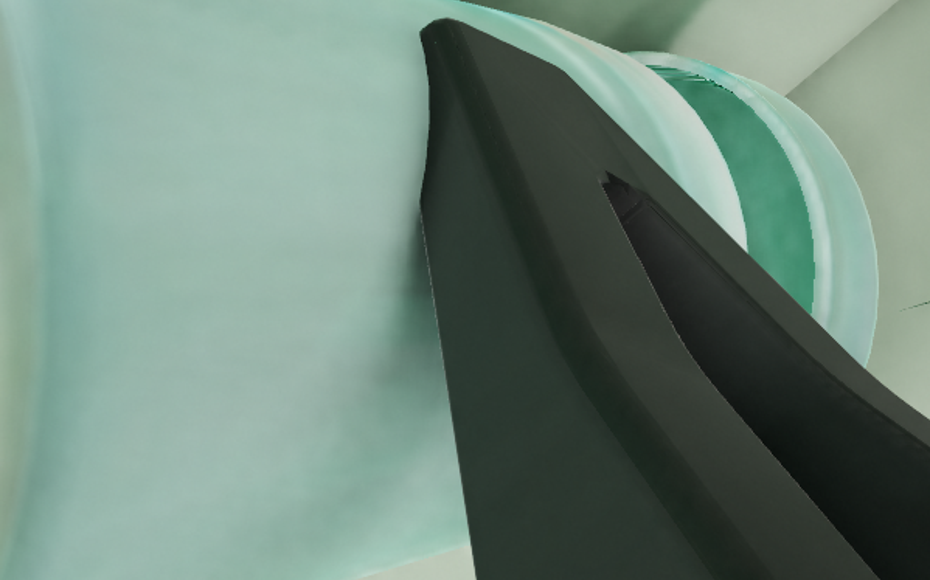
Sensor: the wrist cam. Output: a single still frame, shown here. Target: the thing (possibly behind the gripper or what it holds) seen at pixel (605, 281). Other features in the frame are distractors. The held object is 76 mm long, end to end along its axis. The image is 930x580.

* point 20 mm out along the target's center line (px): (483, 255)
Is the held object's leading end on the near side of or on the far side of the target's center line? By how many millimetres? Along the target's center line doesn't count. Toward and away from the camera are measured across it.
2 mm to the far side
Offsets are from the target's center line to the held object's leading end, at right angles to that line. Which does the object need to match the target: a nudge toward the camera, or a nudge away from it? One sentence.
It needs a nudge toward the camera.
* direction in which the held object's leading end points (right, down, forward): [0.49, 0.02, 0.87]
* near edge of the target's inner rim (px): (810, 326)
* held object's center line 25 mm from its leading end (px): (367, 272)
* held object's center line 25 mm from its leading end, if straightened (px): (346, 229)
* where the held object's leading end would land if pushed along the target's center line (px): (587, 281)
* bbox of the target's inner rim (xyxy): [438, 64, 815, 513]
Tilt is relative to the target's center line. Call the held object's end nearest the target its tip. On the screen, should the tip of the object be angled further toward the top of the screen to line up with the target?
No
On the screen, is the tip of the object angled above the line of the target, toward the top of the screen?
Yes
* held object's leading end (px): (530, 268)
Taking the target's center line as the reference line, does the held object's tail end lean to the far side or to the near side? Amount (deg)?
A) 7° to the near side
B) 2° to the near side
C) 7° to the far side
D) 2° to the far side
A
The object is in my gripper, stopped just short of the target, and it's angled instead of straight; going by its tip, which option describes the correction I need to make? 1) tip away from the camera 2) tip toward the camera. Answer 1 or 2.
2
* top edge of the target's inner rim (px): (653, 61)
